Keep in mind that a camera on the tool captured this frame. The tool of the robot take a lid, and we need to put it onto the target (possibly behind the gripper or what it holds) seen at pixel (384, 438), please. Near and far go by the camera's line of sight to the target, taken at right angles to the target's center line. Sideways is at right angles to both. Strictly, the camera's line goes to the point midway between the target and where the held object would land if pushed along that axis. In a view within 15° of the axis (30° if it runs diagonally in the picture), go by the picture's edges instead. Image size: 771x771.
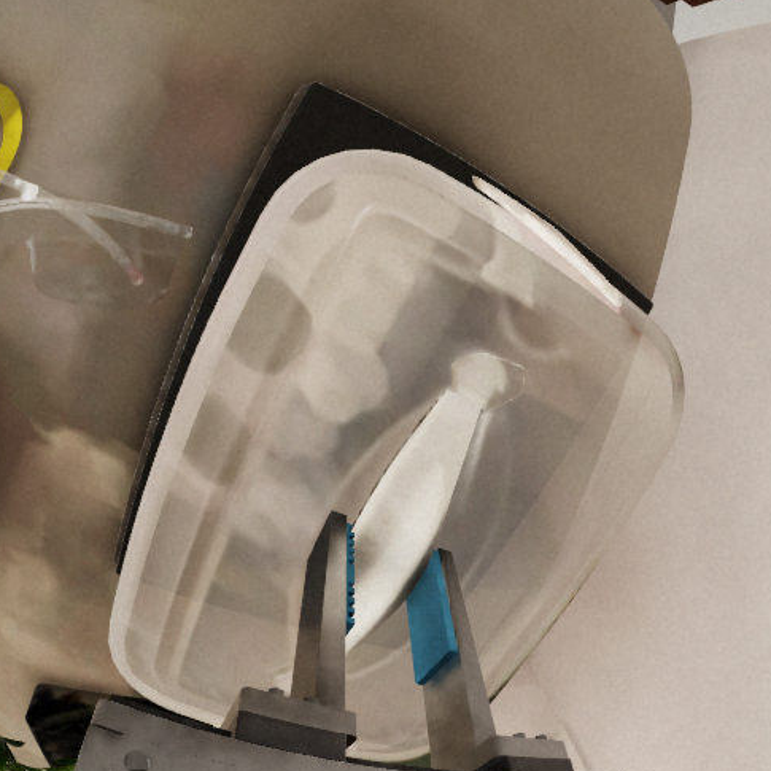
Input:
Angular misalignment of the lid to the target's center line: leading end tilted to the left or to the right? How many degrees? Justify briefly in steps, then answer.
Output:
Leading end at [387, 538]
10 mm back along its center line: [391, 551]
If it were straight, that would be at [393, 553]
The difference has a component of 0.4 px to the left
At about 2.67 px/mm, that's 0.4 / 2.67 = 0.1 mm
Its back end leans asin(0.1 / 10) = 1° that way, so its leading end points to the right
So: 1° right
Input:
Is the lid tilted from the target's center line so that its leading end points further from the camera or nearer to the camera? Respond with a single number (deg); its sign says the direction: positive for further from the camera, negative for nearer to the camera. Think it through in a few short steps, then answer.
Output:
Leading end at [387, 538]
10 mm back along its center line: [391, 551]
If it were straight, that would be at [393, 553]
The difference has a component of 2.4 px nearer to the camera
At about 2.06 px/mm, that's 2.4 / 2.06 = 1.2 mm
Its back end leans asin(1.2 / 10) = 7° that way, so its leading end points further from the camera
So: 7
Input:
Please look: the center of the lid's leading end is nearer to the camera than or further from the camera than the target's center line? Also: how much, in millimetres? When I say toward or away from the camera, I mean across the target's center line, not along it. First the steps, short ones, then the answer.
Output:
Leading end at [387, 538], target at [384, 438]
Gap along the axis ≈ 61.2 mm
Pushed straight on, it lands at [362, 466]
Its miss has a component of 17.9 px further from the camera
Scale that way ≈ 1.8 px/mm
Offset = 17.9 / 1.8 = 9.9 mm
So: 9.9 mm further
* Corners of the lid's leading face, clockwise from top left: [314, 110], [703, 365], [426, 761], [97, 672]
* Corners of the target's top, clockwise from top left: [313, 79], [656, 304], [424, 656], [114, 575]
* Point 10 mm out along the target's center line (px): [388, 446]
